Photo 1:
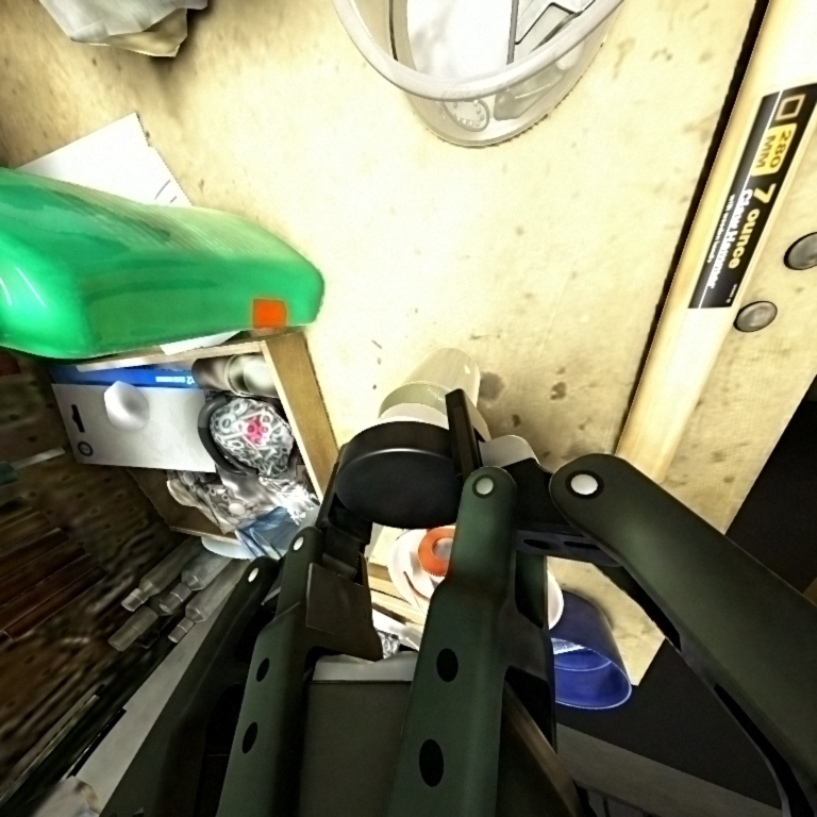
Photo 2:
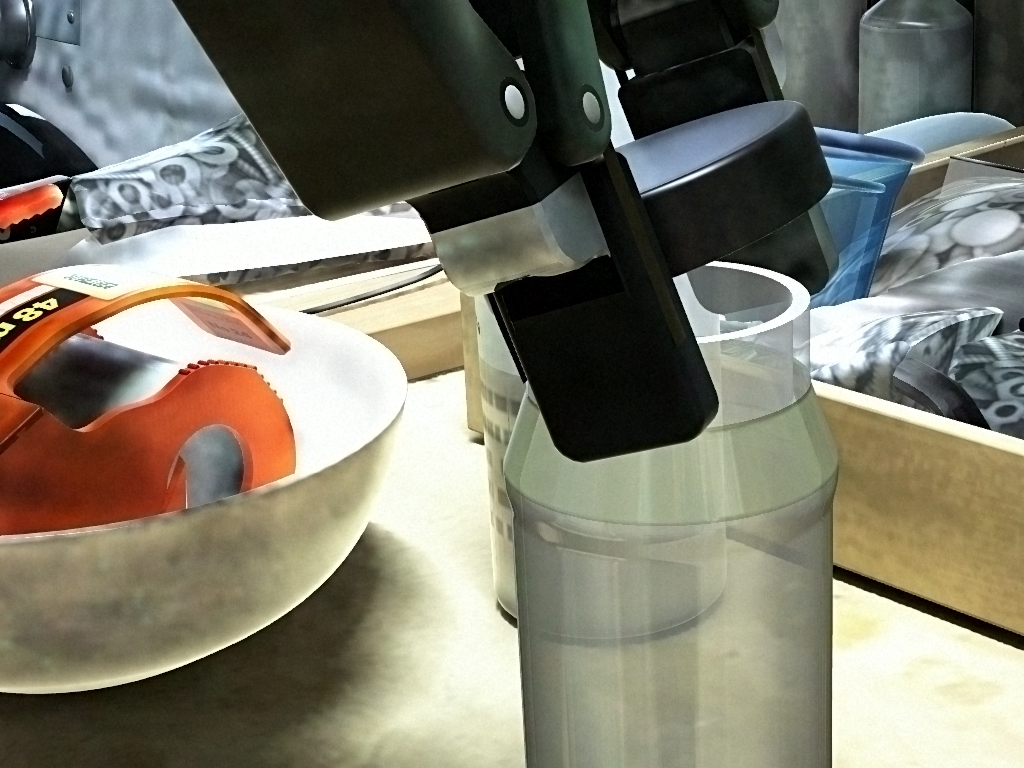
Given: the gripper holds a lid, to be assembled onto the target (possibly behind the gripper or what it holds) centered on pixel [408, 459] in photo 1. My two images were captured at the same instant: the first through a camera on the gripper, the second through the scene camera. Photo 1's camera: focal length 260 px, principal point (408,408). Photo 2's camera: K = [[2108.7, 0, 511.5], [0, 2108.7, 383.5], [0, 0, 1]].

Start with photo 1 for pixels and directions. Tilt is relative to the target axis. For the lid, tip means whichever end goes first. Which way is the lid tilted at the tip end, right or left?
Left

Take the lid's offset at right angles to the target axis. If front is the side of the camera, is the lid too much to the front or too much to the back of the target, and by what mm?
Too much to the front, 4.2 mm.

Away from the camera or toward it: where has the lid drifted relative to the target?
Toward it

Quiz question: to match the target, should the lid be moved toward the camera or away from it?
Away from it

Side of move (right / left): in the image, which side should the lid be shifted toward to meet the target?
Left

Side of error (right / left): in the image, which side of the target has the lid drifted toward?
Right

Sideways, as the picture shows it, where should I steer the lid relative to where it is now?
Further left

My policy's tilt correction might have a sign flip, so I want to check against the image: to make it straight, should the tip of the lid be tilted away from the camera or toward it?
The tip should be tilted away from the camera.

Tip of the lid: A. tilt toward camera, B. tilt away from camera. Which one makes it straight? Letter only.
B
